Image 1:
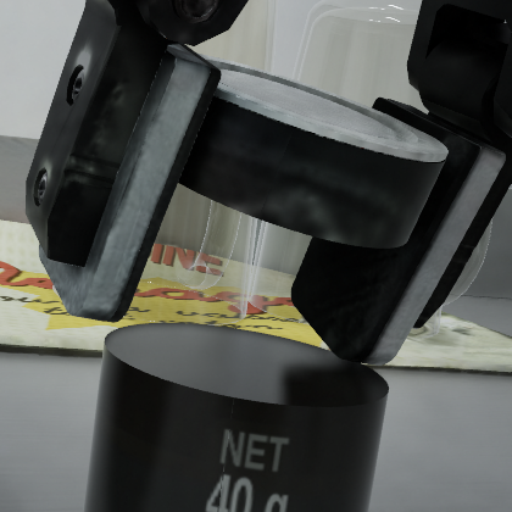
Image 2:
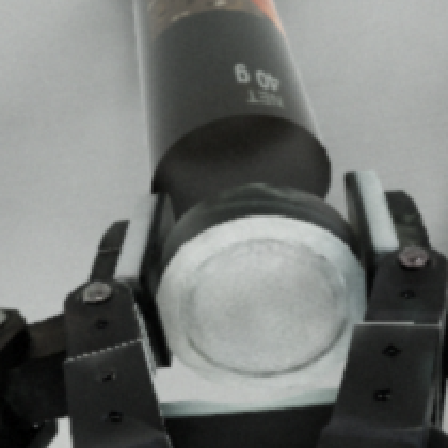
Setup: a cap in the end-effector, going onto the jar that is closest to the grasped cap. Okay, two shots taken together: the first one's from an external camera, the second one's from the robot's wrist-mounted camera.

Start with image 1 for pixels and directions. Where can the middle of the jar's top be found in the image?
[241, 358]
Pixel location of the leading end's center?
[266, 183]
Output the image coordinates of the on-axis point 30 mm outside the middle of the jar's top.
[271, 153]
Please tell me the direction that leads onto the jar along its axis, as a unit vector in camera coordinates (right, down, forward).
[-0.11, 0.99, 0.12]
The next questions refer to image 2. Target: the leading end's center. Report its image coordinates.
[261, 273]
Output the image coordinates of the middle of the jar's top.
[242, 187]
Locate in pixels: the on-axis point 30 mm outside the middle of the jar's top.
[264, 289]
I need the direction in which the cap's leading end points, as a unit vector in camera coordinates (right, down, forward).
[0.01, -0.51, 0.86]
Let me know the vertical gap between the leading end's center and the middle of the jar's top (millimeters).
25.7
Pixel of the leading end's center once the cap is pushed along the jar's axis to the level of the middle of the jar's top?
[242, 187]
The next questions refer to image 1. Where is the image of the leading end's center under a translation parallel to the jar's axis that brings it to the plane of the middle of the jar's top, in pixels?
[240, 358]
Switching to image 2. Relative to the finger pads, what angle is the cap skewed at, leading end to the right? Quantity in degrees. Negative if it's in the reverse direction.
-1.1
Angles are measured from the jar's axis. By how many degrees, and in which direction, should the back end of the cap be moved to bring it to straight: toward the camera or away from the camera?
15.5°, away from the camera
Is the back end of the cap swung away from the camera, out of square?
No
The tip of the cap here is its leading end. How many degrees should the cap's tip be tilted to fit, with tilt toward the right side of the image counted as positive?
-5.1°
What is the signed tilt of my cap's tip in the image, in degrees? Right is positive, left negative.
5.1°
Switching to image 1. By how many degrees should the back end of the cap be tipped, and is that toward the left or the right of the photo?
13.0°, toward the left.
